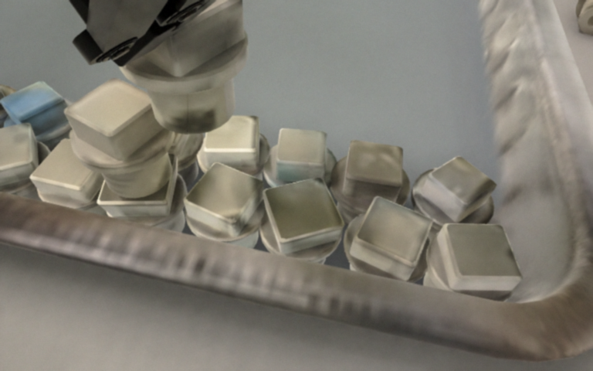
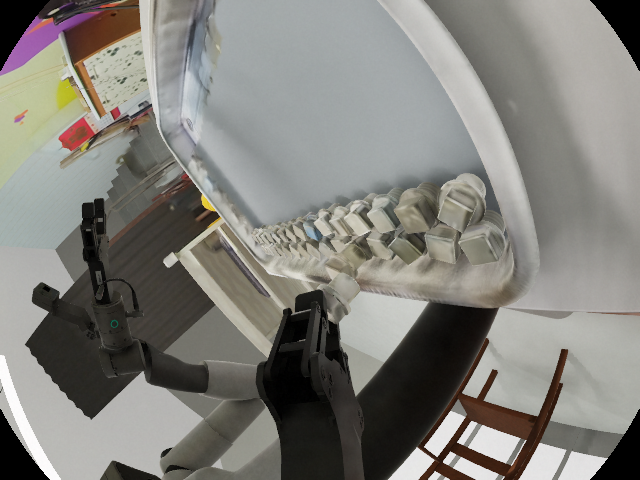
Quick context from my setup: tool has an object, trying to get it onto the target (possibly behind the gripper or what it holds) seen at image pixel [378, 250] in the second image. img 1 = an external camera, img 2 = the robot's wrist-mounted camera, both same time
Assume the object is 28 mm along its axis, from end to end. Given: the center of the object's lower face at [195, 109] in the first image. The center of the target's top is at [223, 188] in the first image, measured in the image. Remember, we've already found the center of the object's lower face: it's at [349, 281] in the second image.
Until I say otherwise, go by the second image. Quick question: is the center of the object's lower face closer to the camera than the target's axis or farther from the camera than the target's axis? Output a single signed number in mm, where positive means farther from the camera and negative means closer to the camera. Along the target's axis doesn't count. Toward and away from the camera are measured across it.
4
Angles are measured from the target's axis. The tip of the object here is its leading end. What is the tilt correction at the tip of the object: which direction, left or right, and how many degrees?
Right, 2°
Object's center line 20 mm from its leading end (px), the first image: [181, 35]
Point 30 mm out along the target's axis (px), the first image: [212, 112]
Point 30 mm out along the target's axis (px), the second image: [352, 278]
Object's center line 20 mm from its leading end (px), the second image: [331, 302]
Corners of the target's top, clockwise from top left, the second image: [365, 238], [384, 242], [391, 262], [372, 257]
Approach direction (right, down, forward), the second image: [0.68, -0.61, 0.40]
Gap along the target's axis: 32 mm
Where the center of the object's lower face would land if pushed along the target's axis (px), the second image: [376, 252]
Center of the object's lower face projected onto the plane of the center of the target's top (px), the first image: [211, 191]
